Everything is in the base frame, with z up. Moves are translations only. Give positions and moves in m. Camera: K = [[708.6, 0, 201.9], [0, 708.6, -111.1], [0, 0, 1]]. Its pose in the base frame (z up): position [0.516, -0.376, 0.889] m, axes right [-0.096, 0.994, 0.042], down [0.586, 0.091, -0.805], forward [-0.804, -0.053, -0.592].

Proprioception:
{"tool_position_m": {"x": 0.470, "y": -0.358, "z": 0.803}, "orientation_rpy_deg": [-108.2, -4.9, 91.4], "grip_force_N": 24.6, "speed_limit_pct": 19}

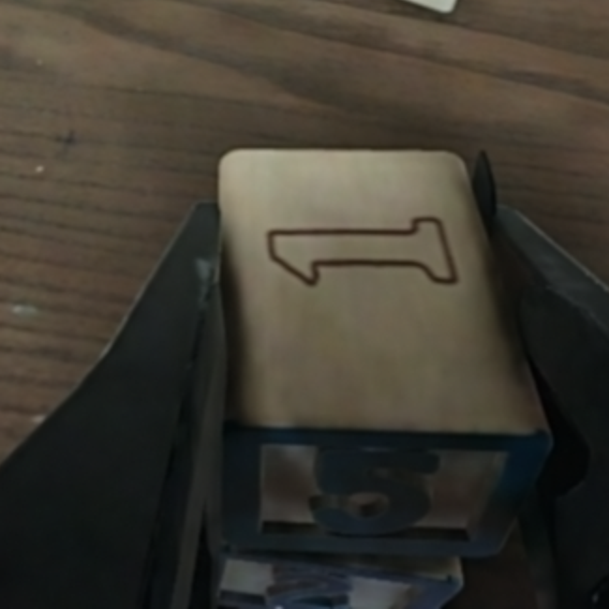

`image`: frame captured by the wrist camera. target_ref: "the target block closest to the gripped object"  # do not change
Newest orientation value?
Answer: [-108.2, -4.9, 91.4]

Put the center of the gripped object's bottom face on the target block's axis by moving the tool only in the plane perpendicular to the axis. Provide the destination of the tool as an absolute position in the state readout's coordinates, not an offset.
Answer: {"x": 0.470, "y": -0.359, "z": 0.803}
